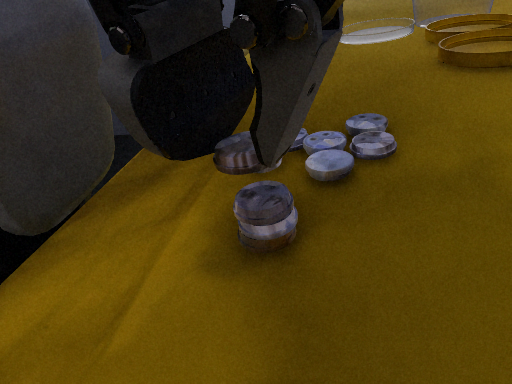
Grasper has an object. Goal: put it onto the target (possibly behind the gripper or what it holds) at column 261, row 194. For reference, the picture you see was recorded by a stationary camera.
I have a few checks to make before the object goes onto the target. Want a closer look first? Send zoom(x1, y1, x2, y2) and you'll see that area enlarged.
zoom(180, 110, 320, 250)
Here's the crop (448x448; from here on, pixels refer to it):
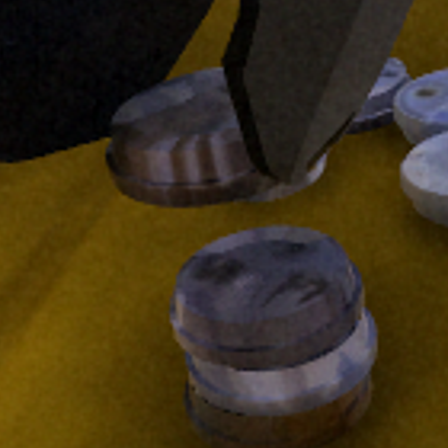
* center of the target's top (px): [260, 271]
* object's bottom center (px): [217, 155]
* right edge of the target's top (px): [347, 253]
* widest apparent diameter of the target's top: 177 px
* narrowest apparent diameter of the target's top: 93 px
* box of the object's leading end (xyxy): [111, 107, 325, 210]
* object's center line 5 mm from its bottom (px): [209, 117]

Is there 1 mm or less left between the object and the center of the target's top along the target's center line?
no
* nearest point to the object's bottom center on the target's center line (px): [233, 134]
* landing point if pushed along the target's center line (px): [246, 294]

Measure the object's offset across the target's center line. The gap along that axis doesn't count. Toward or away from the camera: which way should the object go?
Away from the camera

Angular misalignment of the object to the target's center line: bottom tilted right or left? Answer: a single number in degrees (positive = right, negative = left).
0.6
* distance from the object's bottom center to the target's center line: 6 mm
